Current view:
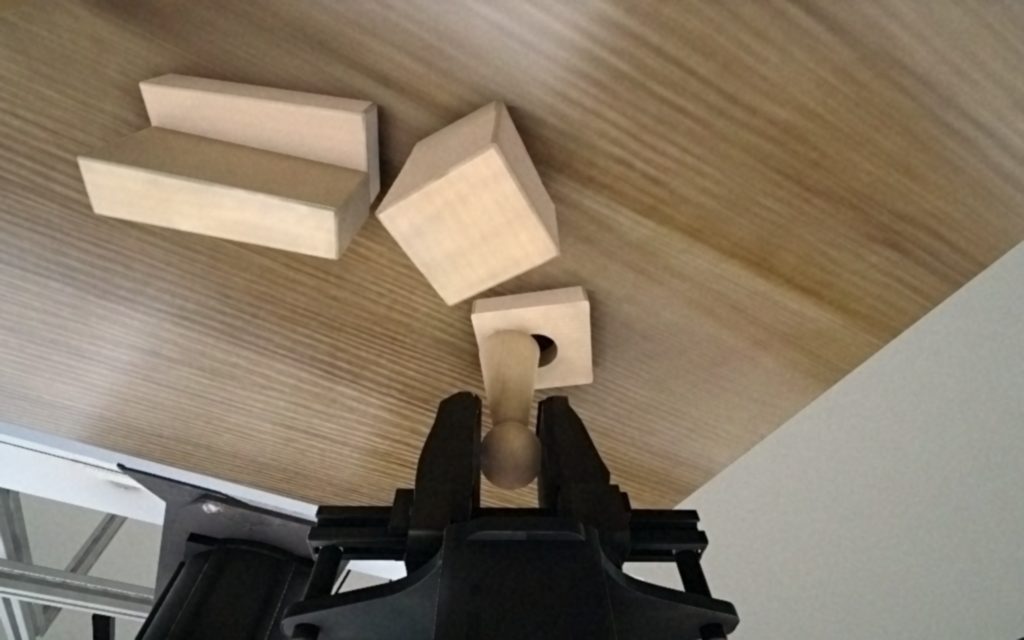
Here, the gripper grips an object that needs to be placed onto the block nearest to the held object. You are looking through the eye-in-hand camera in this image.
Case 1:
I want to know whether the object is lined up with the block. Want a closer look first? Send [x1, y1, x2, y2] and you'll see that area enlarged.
[360, 200, 680, 520]
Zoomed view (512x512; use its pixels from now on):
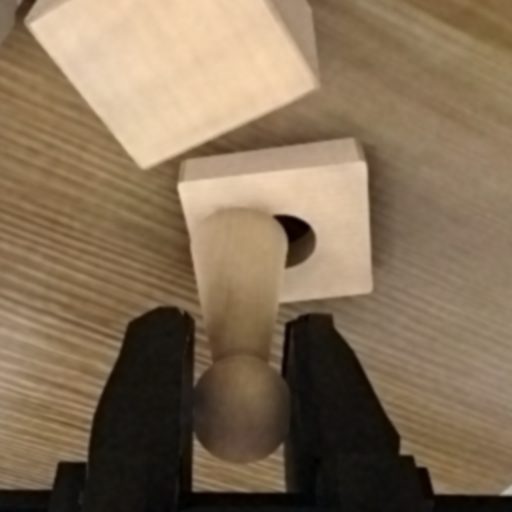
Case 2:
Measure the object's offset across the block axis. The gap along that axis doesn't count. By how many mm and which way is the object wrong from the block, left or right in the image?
10.6 mm left
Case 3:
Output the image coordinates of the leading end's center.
(239, 244)
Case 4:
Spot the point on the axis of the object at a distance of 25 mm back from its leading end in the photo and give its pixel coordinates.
(240, 316)
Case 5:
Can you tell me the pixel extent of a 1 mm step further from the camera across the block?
3.0
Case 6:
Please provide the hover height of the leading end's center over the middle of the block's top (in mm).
1.0 mm
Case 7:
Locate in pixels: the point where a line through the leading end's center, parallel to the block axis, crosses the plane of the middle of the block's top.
(239, 241)
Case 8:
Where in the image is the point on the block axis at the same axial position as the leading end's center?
(281, 244)
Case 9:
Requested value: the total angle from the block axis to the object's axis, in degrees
1°
